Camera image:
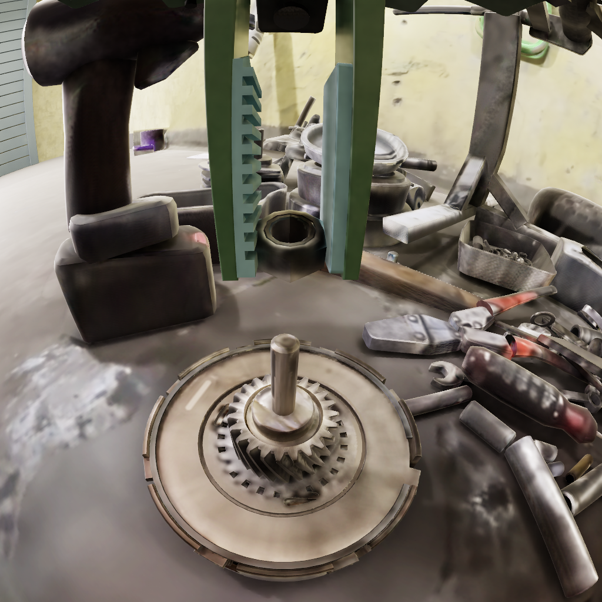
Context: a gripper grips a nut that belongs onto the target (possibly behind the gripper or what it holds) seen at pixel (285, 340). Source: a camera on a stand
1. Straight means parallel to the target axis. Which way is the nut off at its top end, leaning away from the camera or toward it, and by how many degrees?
Toward the camera, 18°

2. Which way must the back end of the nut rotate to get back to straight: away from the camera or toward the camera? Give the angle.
Away from the camera, 18°

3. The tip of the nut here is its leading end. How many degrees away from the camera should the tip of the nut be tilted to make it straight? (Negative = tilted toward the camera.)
-18°
